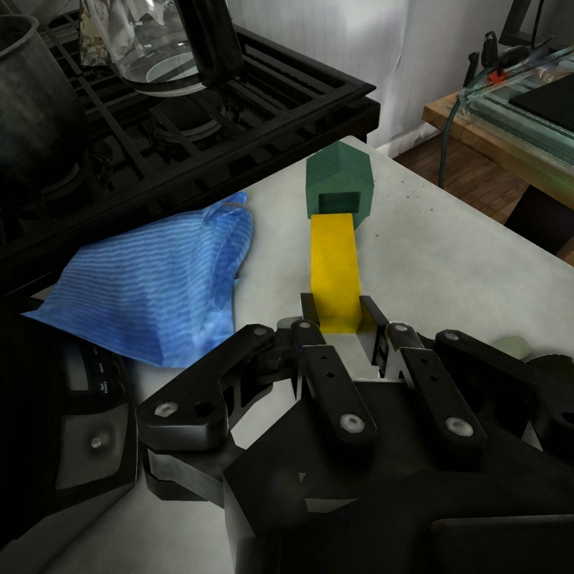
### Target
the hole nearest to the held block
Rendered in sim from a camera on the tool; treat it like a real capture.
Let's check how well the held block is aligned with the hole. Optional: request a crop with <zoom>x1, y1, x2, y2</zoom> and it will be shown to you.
<zoom>220, 140, 450, 370</zoom>
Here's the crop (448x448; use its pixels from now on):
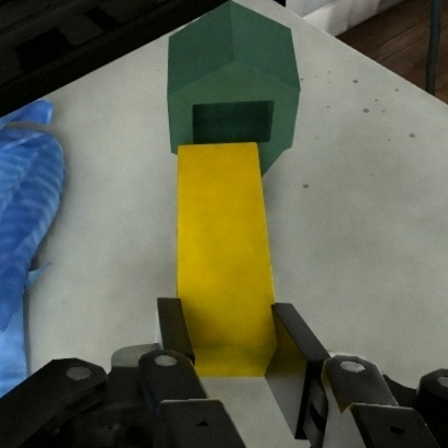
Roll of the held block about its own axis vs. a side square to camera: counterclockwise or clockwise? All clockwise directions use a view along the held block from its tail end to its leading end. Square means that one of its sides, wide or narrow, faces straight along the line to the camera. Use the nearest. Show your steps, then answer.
Across its leading end, its midline runs from (178, 163) to (255, 160)
Square to the camera, that would run from (178, 165) to (255, 159)
So it's rolled about 3° clockwise
So: Clockwise
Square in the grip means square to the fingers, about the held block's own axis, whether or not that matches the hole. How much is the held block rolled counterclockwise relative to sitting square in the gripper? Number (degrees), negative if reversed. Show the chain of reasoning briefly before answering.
Across its leading end, its midline runs from (178, 163) to (255, 160)
Square in the fingers, that would run from (178, 159) to (254, 164)
So it's rolled about 8° counterclockwise
So: 8
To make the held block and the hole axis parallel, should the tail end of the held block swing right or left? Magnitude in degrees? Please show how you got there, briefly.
Leading end at (216, 162)
50 mm back along its center line: (222, 270)
If it were straight, that would be at (221, 274)
The difference has a component of 1.3 px right
At about 3.2 px/mm, that's 1.3 / 3.2 = 0.4 mm
Its tail end leans asin(0.4 / 50) = 0° that way
So: 0 deg
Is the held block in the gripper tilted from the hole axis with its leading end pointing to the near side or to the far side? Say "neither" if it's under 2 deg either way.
Far side
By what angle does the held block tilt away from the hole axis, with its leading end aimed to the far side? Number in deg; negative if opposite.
3
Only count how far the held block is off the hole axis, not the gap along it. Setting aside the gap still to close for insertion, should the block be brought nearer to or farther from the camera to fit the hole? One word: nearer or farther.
nearer
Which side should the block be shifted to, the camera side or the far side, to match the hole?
The camera side, 6.9 mm.
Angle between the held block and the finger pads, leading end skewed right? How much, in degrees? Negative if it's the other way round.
3
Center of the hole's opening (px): (231, 123)
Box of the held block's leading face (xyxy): [177, 140, 257, 182]
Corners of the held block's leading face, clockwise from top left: (177, 143), (257, 140), (253, 179), (179, 182)
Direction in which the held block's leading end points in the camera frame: [0.05, -0.80, 0.60]
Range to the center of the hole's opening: 22.7 cm
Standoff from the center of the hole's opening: 11.8 mm
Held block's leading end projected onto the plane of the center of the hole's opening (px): (215, 139)
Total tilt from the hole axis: 3 deg
